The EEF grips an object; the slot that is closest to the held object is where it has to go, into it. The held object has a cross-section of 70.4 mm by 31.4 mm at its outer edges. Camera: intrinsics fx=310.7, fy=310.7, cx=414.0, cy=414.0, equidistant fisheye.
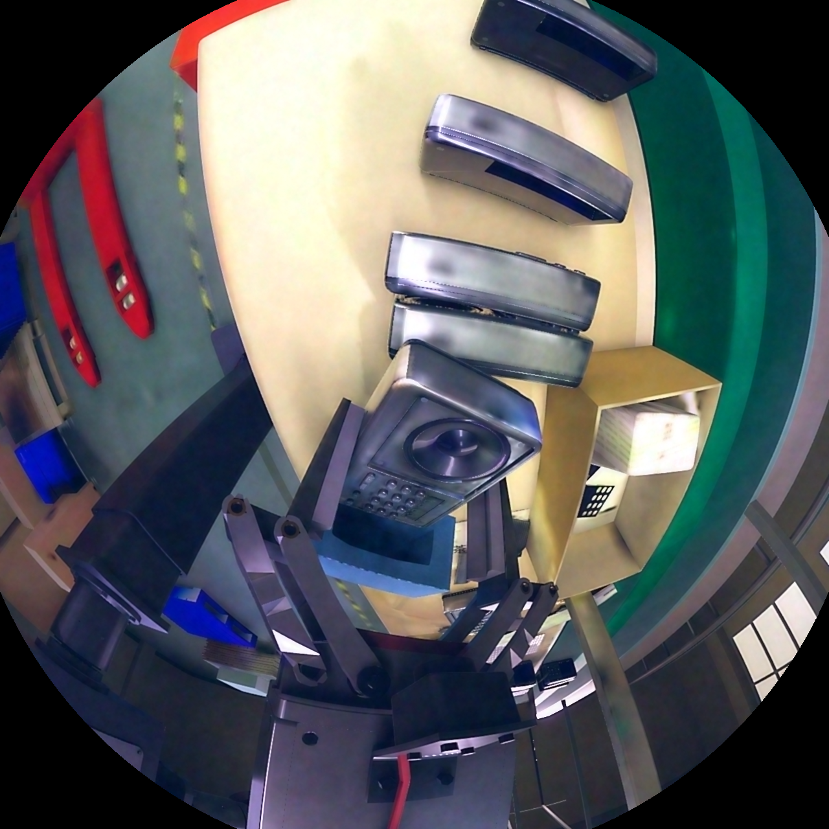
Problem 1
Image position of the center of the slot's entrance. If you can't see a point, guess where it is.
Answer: x=386, y=532
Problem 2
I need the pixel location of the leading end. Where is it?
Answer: x=378, y=497
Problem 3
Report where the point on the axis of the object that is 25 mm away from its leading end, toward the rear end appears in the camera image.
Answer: x=394, y=481
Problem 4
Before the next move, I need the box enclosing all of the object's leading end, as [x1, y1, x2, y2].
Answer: [330, 465, 422, 527]
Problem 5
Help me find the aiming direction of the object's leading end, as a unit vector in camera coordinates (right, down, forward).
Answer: [-0.45, 0.58, 0.68]
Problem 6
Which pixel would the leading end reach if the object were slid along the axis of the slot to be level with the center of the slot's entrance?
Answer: x=371, y=504
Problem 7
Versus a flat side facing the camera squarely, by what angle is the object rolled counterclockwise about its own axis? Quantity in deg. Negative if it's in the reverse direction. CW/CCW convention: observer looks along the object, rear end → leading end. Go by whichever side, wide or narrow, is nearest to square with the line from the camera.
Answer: +30
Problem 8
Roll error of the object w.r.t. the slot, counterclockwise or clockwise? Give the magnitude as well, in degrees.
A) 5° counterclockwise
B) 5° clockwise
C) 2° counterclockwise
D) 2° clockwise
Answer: C
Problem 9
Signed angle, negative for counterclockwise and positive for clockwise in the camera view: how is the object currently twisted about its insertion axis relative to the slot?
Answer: -2°
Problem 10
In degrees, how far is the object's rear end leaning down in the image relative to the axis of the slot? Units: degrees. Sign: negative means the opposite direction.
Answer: -1
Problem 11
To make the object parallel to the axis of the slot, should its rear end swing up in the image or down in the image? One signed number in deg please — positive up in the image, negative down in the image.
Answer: -1
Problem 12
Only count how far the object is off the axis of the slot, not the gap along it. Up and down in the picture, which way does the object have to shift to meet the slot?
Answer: Down
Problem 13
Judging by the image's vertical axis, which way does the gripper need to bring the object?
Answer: Down
